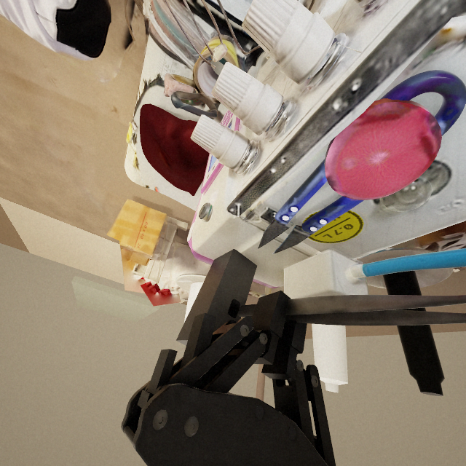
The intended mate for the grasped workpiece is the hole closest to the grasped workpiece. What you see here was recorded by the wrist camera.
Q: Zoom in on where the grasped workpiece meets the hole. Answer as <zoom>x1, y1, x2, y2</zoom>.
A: <zoom>190, 280, 290, 380</zoom>
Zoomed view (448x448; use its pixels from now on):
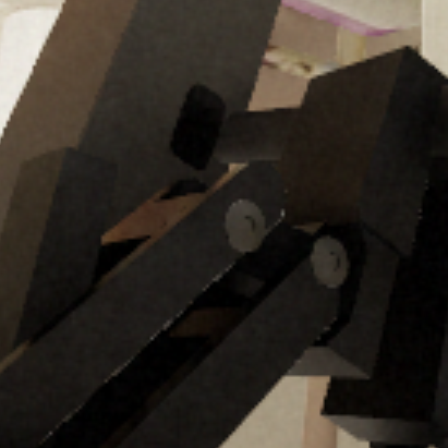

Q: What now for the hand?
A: Swing the grasped workpiece's tail end 4° up in the image and 9° away from the camera, pivoting on its leading end. Move the grasped workpiece 2.6 mm up in the image and 1.6 mm towards the camera. Then guide it straight in.

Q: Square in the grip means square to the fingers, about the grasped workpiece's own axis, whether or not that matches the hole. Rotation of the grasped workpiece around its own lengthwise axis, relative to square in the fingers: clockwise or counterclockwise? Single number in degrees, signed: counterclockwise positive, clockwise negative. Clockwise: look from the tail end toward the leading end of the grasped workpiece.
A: 3

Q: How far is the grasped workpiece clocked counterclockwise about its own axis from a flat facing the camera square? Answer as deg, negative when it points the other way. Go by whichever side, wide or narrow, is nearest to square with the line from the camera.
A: -29
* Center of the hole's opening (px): [198, 125]
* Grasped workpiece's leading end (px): [226, 137]
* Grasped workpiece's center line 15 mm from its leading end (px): [275, 137]
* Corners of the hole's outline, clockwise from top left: [192, 78], [229, 102], [205, 175], [166, 150]
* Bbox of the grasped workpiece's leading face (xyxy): [212, 113, 240, 162]
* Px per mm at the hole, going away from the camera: 5.0
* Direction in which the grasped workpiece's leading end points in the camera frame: [-0.45, 0.31, 0.84]
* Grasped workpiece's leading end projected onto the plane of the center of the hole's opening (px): [209, 140]
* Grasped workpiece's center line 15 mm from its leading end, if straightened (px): [286, 126]
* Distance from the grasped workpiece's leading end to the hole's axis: 3.1 mm
